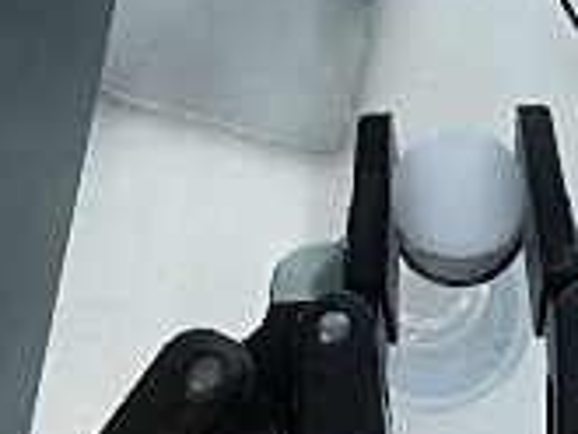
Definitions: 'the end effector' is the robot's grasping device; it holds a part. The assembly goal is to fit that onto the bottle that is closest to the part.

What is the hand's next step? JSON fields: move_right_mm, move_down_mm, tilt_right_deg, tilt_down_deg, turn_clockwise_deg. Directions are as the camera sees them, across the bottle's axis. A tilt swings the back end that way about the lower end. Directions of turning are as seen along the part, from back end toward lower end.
{"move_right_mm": -6.8, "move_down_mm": 9.4, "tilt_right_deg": 1, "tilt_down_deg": 9, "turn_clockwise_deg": 0}
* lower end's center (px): x=458, y=218
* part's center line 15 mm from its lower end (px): x=458, y=192
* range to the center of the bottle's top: 18.0 cm

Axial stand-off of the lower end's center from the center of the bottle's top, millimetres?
Hard to tell from nearly end-on: roughly 10 to 29 mm. A side view would help.
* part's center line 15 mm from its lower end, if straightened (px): x=460, y=205
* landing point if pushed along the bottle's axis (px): x=456, y=234
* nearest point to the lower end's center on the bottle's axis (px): x=424, y=267
